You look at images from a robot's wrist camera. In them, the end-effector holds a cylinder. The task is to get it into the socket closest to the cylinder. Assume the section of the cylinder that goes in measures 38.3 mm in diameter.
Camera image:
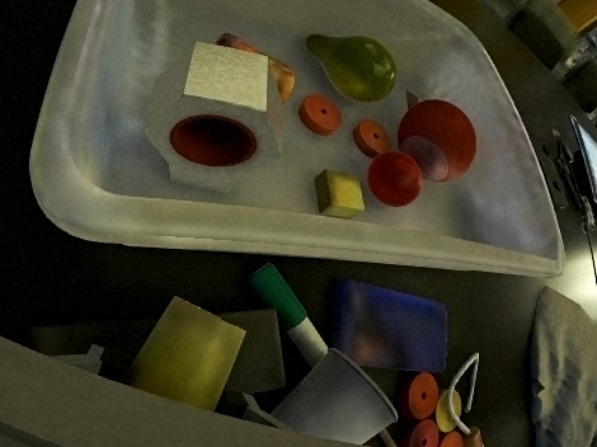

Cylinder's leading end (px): (210, 313)
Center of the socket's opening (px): (212, 143)
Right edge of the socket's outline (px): (251, 147)
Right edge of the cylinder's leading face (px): (246, 331)
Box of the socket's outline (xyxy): [174, 118, 251, 164]
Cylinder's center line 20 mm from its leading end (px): (188, 357)
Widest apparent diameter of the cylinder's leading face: 81 px
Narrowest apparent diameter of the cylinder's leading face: 2 px
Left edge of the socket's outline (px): (174, 139)
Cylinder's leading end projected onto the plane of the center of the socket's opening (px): (229, 137)
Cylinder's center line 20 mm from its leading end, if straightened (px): (205, 363)
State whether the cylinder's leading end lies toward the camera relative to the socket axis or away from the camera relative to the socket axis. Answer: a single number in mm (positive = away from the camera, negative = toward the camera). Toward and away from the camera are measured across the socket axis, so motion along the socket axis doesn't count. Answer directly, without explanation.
-6.7
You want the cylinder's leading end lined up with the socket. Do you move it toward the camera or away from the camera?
Away
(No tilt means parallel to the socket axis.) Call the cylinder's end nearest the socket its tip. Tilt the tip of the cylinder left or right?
Left
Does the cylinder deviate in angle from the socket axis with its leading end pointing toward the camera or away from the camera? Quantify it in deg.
Toward, 11°
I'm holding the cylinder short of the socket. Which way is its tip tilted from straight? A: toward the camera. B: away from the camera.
A
